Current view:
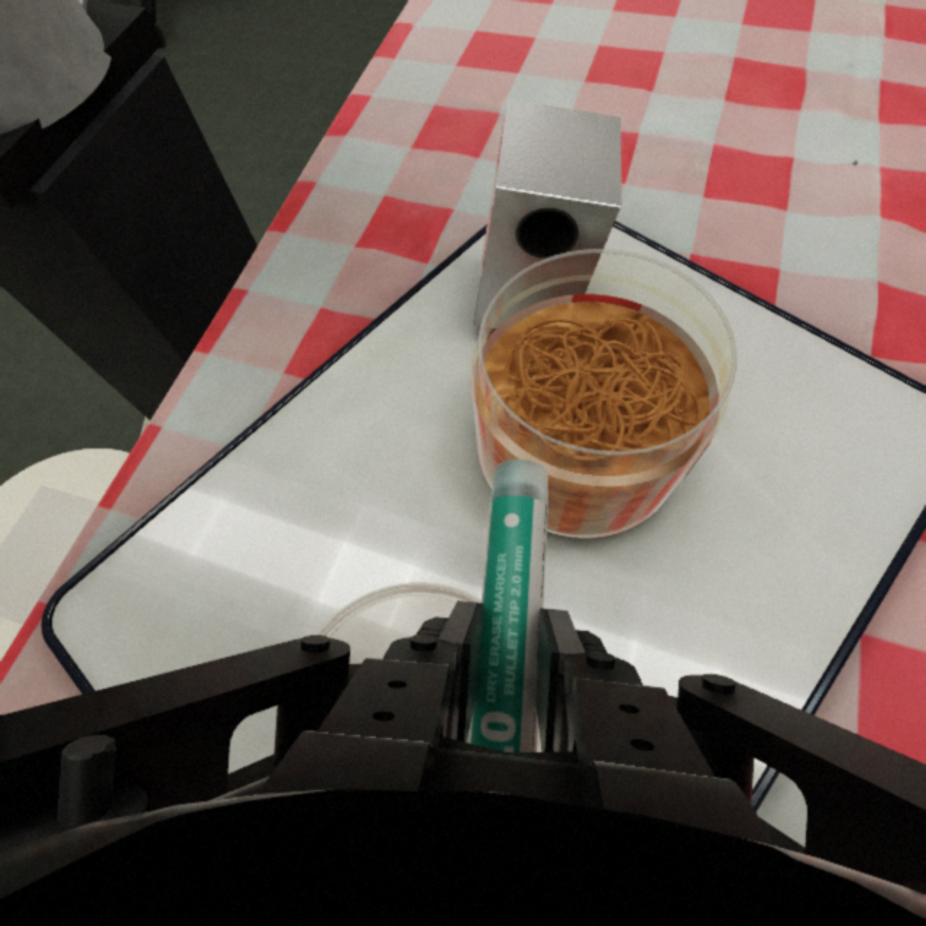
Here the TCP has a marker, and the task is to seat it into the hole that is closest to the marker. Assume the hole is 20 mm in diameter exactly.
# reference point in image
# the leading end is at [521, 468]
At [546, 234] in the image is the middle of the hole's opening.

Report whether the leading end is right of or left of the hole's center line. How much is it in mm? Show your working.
Leading end at [521, 468], hole at [546, 234]
Gap along the axis ≈ 91.0 mm
Pushed straight in, it lands at [538, 243]
Its miss has a component of 7.4 px left
Scale that way ≈ 2.8 px/mm
Offset = 7.4 / 2.8 = 2.6 mm
Final answer: Left, 2.6 mm

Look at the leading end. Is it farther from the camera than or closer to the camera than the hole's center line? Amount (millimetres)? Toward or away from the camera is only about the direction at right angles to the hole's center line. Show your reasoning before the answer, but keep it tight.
Leading end at [521, 468], hole at [546, 234]
Gap along the axis ≈ 91.0 mm
Pushed straight in, it lands at [538, 243]
Its miss has a component of 9.0 px farther from the camera
Scale that way ≈ 2.22 px/mm
Offset = 9.0 / 2.22 = 4.1 mm
Final answer: Farther, 4.1 mm

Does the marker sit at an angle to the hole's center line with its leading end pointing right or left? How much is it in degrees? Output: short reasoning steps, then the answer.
Leading end at [521, 468]
50 mm back along its center line: [509, 645]
If it were straight, that would be at [507, 644]
The difference has a component of 1.4 px right
At about 3.93 px/mm, that's 1.4 / 3.93 = 0.4 mm
Its rear end leans asin(0.4 / 50) = 0° that way
Final answer: 0°

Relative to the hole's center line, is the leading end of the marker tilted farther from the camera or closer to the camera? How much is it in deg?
Closer, 1°

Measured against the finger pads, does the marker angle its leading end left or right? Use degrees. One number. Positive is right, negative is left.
0

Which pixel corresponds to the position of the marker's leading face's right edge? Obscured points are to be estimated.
[547, 470]

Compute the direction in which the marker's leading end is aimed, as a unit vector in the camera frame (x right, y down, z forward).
[0.11, -0.90, 0.41]

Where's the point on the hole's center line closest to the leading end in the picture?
[531, 462]
